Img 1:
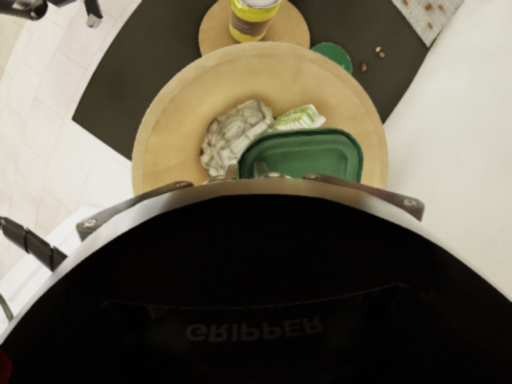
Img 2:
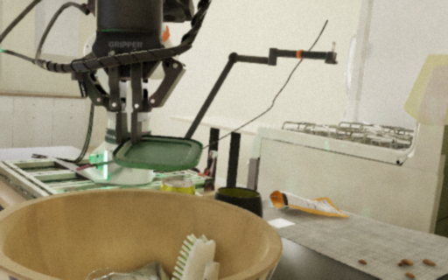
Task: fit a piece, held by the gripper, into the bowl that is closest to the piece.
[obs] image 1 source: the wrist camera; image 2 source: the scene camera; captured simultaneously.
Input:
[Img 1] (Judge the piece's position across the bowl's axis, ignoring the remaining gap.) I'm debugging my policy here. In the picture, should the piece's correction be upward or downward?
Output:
Downward
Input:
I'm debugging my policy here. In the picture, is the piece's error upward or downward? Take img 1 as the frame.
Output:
Upward
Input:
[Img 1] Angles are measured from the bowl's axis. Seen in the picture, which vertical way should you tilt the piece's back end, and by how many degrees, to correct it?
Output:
Up, 11°
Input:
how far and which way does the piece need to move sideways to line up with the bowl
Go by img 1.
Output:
6 mm left
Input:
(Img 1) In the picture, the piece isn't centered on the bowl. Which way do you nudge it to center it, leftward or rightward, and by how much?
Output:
Leftward, 6 mm
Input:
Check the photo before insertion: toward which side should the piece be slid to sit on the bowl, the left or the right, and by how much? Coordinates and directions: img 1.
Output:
The left, 6 mm
